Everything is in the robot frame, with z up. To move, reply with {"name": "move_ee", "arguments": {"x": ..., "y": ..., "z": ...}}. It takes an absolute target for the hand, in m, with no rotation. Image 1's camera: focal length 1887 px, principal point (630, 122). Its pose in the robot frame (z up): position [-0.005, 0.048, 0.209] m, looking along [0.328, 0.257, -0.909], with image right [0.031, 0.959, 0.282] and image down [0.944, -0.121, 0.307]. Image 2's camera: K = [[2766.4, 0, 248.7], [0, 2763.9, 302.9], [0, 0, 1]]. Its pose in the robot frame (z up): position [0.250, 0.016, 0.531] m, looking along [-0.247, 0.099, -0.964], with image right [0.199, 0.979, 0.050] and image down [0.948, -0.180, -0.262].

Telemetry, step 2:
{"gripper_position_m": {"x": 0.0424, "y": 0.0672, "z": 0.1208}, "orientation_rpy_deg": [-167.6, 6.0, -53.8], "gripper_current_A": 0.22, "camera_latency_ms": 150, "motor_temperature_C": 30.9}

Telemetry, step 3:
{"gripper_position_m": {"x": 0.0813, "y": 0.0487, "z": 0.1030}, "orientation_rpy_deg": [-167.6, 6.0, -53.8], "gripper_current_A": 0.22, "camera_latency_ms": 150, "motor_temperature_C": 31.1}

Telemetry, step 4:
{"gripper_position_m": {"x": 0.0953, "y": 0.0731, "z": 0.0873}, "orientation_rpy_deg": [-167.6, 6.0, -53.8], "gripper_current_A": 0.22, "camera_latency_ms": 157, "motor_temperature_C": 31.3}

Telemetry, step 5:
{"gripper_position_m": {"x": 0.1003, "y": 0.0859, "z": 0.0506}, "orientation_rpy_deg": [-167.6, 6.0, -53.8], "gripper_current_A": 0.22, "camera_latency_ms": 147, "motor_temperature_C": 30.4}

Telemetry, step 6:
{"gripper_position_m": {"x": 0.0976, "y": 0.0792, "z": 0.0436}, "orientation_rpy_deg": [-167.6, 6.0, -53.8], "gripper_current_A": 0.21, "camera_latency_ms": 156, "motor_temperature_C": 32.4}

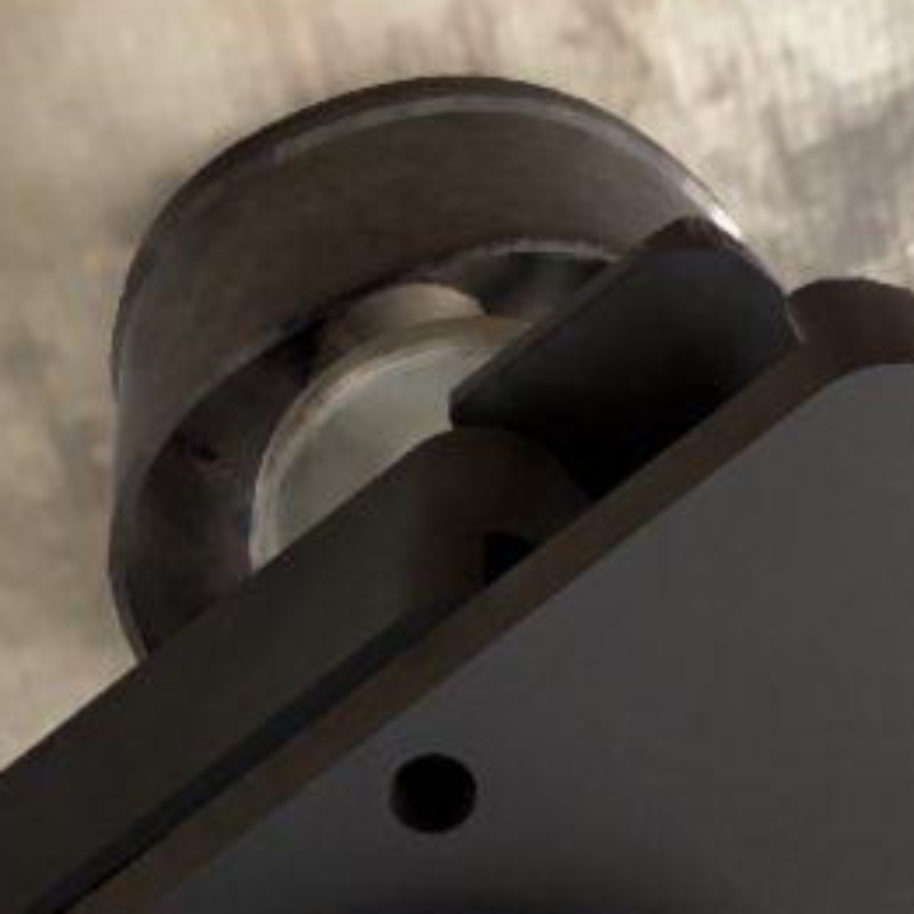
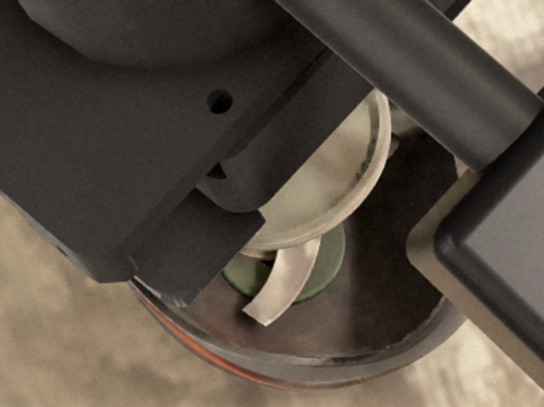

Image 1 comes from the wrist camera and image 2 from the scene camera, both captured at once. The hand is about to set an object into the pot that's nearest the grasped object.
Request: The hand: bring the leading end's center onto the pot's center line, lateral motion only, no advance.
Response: {"name": "move_ee", "arguments": {"x": 0.1067, "y": 0.0801, "z": 0.0436}}
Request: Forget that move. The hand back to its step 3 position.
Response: {"name": "move_ee", "arguments": {"x": 0.0813, "y": 0.0487, "z": 0.1030}}
